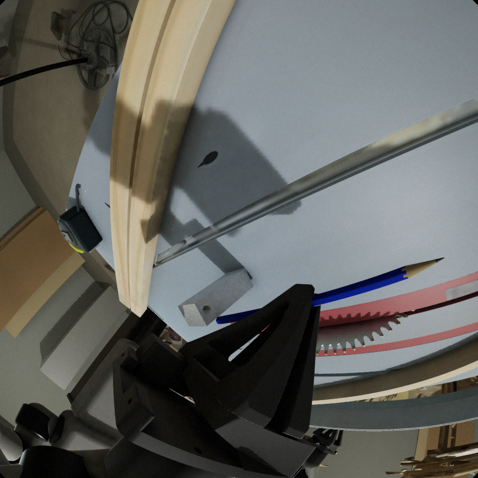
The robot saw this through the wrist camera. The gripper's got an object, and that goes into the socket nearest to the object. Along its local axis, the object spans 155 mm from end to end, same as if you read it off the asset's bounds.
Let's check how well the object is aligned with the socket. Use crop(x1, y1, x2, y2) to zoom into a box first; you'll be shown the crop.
crop(180, 280, 280, 380)
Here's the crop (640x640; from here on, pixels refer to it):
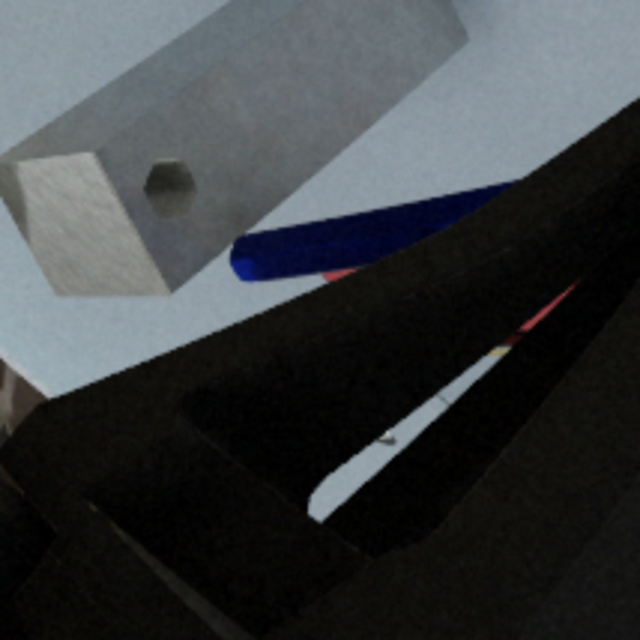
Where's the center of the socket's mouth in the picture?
(170, 188)
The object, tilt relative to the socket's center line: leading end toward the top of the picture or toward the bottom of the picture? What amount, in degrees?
4° down
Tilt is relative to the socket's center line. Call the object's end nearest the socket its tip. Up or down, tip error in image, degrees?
Down 4°
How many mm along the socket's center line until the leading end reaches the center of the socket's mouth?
7.4 mm
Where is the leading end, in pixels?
(242, 260)
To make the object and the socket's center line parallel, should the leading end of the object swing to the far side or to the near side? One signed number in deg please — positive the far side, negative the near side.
-1
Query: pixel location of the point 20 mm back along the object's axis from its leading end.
(353, 241)
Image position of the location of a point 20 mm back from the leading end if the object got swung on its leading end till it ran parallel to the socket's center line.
(357, 253)
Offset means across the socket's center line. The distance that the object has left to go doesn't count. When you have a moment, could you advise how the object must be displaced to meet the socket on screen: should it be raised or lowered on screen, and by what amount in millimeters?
Raised, 9.6 mm
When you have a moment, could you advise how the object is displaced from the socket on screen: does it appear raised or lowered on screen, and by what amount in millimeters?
Lowered, 9.6 mm
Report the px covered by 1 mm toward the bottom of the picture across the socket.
8.0
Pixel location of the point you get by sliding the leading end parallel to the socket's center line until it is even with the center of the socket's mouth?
(204, 262)
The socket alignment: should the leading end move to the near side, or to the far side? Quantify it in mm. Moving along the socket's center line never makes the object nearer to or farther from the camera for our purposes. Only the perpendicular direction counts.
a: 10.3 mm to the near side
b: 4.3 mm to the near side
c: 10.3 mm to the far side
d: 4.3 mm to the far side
b
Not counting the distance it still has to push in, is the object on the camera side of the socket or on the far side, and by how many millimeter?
On the far side, 4.3 mm.
